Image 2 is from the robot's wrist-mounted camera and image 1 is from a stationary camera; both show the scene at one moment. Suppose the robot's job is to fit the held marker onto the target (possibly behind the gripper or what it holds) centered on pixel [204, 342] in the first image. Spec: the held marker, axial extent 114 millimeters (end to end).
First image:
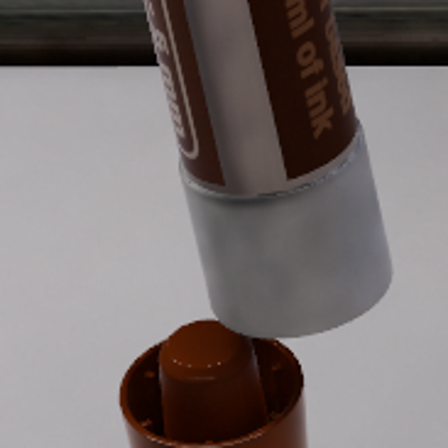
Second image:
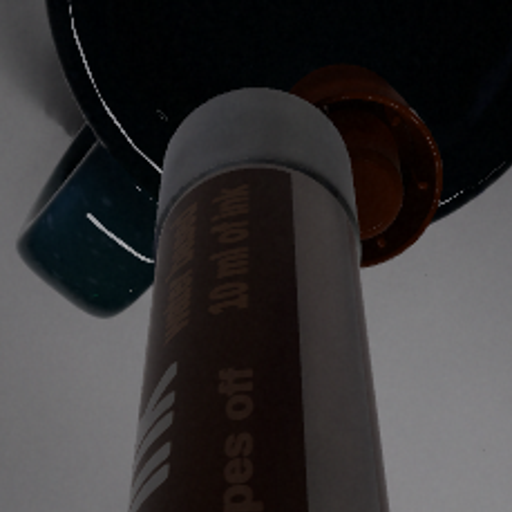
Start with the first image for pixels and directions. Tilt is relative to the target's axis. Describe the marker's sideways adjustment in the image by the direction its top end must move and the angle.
Right, 4°

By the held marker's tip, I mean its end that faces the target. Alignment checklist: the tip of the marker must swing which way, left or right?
left

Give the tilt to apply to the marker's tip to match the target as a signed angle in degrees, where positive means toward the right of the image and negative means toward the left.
-4°

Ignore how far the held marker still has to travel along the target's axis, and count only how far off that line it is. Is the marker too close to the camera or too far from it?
Too far

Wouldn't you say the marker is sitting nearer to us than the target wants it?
No

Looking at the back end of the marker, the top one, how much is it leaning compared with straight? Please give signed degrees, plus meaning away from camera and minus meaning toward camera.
+8°

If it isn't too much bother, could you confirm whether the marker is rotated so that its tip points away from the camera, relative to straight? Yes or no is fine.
No

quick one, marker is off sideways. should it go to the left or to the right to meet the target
to the left
